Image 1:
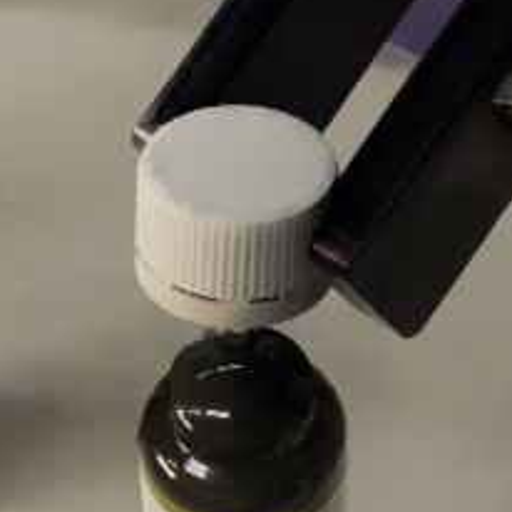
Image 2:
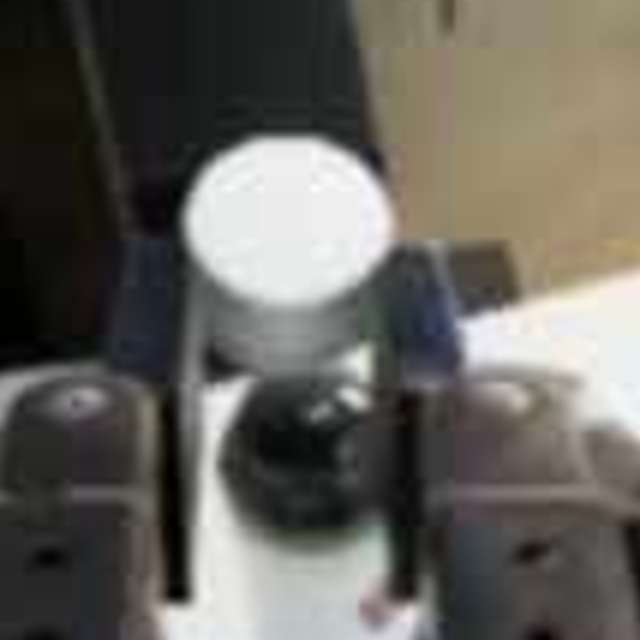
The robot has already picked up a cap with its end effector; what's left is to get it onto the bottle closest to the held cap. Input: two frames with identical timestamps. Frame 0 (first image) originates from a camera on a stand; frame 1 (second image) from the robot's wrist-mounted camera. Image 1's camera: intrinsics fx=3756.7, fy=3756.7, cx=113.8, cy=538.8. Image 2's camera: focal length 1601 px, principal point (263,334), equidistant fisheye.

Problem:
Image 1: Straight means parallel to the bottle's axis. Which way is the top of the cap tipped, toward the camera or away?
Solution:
away

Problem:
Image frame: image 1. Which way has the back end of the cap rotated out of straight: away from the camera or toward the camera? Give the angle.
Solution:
Away from the camera, 12°

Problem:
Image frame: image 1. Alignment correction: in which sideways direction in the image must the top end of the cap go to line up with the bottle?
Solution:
Left
